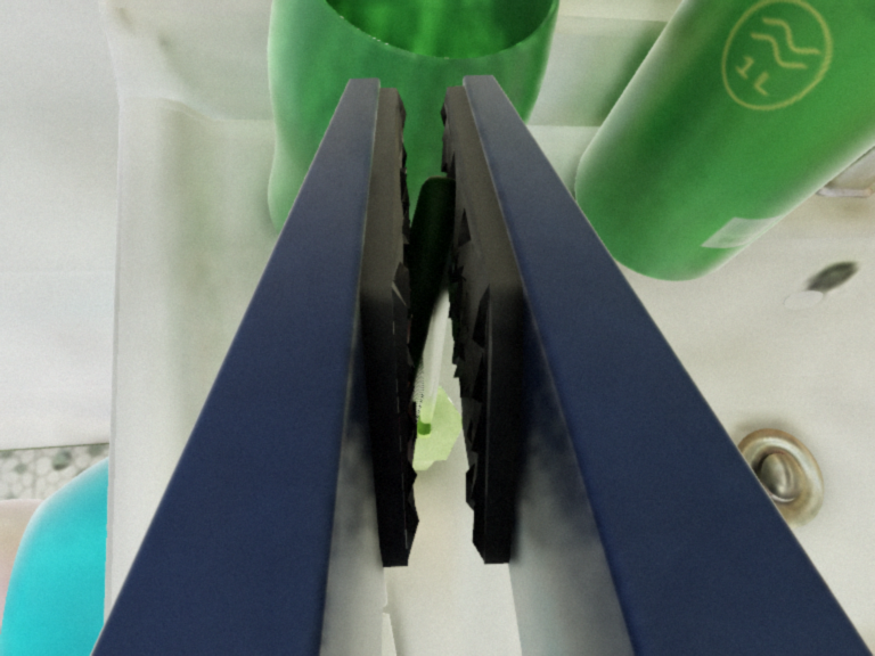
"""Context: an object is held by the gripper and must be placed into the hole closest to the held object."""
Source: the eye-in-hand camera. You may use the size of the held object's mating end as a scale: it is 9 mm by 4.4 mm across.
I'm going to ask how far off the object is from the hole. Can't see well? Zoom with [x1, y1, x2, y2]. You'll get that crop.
[370, 380, 490, 500]
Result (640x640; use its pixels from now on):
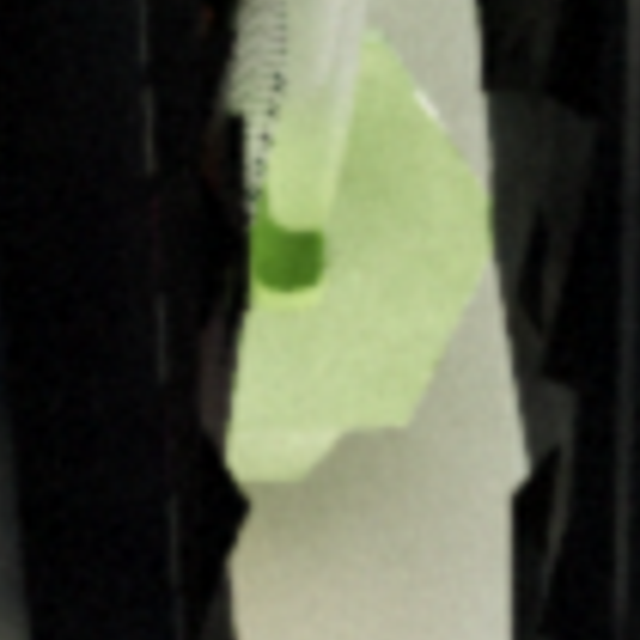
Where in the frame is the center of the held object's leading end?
[308, 169]
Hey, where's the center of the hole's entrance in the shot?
[285, 240]
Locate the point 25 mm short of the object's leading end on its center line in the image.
[309, 132]
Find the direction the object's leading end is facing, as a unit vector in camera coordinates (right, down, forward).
[-0.02, 0.21, 0.98]
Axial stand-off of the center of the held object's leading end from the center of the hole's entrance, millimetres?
Hard to tell from nearly end-on: about 0 to 21 mm. A look from the side would help.
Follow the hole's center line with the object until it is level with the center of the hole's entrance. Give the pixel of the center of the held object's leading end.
[308, 168]
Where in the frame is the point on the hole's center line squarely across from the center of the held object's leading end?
[284, 241]
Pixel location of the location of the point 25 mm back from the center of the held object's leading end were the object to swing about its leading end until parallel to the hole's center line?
[306, 195]
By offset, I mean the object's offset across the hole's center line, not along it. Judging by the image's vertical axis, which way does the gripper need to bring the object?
Down
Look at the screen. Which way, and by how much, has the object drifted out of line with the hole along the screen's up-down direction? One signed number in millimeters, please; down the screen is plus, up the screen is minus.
-5 mm
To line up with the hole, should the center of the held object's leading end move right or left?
left
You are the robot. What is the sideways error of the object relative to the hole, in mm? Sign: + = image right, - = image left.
+2 mm
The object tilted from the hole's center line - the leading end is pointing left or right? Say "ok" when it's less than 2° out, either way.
ok
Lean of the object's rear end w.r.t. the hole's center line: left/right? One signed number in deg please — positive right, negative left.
0
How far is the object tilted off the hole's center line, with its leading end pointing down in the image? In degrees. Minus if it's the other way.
9
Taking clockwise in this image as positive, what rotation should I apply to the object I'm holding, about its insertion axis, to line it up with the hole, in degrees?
-17°
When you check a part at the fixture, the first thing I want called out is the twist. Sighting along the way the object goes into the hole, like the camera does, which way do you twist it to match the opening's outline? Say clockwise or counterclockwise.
counterclockwise
